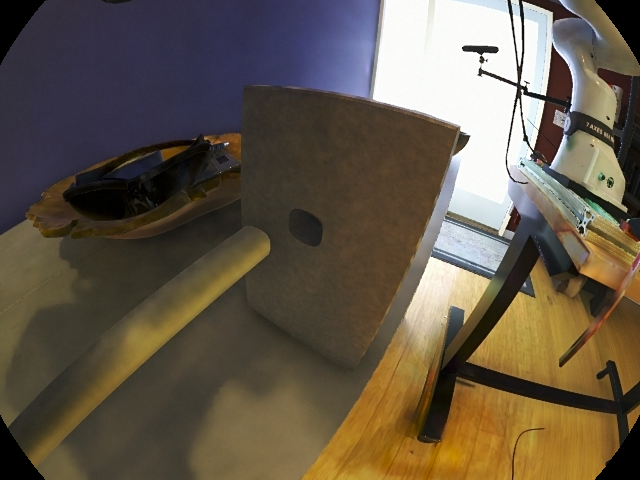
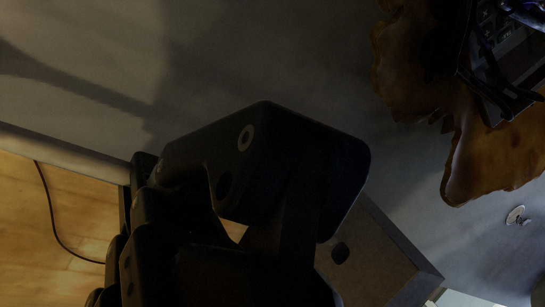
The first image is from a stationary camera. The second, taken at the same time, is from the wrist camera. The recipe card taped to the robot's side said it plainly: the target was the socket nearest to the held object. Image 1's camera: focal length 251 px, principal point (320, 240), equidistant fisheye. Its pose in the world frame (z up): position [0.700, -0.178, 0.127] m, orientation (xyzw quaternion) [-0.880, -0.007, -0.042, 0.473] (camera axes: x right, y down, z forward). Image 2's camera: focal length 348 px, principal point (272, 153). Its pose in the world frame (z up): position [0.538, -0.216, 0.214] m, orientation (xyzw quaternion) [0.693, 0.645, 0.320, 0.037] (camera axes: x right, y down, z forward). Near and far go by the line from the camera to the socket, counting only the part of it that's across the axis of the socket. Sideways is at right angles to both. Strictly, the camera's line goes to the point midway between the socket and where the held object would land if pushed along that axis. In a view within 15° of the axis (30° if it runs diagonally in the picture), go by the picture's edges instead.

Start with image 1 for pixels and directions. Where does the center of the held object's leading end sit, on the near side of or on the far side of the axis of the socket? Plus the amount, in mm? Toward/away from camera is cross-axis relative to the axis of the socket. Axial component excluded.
Far side, 7.1 mm
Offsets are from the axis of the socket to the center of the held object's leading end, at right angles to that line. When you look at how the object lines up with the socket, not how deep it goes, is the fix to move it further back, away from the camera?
No
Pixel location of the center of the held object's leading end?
(258, 238)
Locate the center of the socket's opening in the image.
(304, 227)
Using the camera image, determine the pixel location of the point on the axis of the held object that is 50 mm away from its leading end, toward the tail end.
(126, 347)
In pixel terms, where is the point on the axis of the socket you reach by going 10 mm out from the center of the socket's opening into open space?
(285, 241)
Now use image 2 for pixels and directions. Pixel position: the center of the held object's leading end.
(334, 237)
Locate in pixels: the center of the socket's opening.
(340, 253)
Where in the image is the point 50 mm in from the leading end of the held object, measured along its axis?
(269, 216)
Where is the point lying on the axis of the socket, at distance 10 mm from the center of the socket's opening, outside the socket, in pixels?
(329, 250)
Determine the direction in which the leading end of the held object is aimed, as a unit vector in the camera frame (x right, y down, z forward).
[0.79, 0.34, 0.51]
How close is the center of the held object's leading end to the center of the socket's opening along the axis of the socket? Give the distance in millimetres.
12.7 mm
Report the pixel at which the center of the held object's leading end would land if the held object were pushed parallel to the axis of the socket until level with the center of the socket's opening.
(346, 241)
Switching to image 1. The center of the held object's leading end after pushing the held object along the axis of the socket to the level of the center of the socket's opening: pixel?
(284, 223)
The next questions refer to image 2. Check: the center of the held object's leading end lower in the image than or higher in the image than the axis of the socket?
Higher
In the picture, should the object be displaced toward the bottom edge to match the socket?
Yes
